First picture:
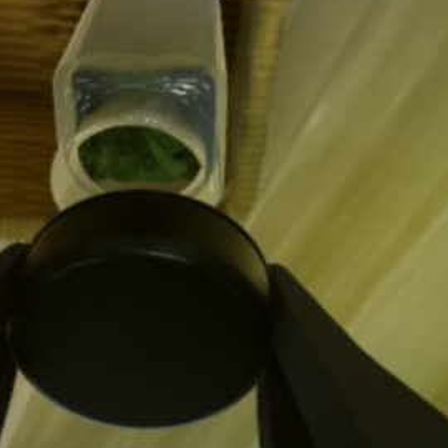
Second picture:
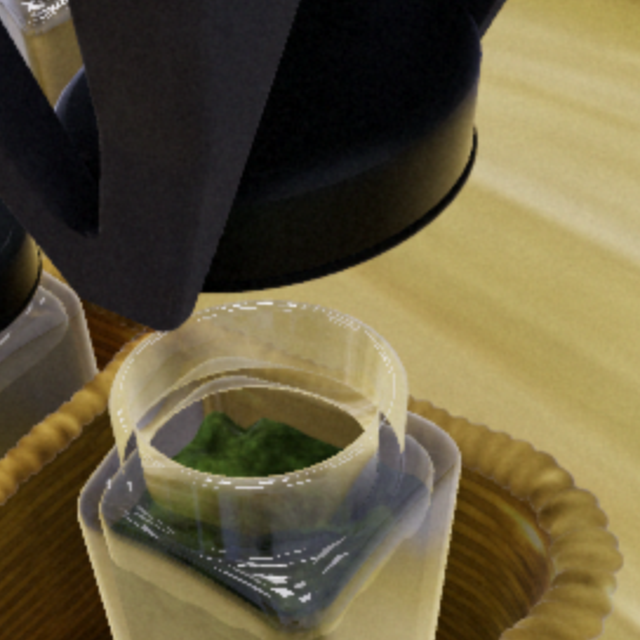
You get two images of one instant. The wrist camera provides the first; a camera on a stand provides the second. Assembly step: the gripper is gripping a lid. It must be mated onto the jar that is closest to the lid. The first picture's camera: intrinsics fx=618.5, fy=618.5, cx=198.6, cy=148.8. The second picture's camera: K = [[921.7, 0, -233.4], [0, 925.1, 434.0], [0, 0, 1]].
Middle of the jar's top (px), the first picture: [134, 189]
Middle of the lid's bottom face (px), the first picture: [146, 290]
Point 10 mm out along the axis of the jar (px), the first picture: [129, 216]
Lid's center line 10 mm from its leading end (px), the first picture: [141, 333]
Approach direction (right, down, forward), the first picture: [0.01, -0.51, 0.86]
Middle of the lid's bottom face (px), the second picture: [250, 171]
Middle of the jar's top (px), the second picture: [247, 385]
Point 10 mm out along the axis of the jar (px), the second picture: [242, 335]
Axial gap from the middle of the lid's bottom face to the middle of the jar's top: 33 mm
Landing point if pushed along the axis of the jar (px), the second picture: [263, 358]
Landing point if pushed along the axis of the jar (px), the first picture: [158, 186]
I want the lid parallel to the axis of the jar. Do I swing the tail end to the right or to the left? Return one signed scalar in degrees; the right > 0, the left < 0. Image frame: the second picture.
0
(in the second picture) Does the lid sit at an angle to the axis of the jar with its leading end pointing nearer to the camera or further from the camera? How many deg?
0 degrees
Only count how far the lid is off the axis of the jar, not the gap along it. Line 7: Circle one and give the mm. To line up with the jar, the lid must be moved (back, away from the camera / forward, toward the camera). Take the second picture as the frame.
Forward, toward the camera, 5 mm
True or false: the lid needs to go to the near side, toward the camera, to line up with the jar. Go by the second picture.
True
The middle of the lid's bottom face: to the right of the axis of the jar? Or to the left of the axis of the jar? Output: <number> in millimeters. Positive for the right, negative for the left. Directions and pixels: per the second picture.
+2
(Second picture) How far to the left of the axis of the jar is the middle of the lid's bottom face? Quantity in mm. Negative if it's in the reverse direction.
-2
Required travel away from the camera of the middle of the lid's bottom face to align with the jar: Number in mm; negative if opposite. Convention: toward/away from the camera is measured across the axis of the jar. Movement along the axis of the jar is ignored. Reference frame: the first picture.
+2
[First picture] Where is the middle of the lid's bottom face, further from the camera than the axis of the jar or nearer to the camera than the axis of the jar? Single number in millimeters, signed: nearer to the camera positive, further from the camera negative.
+2
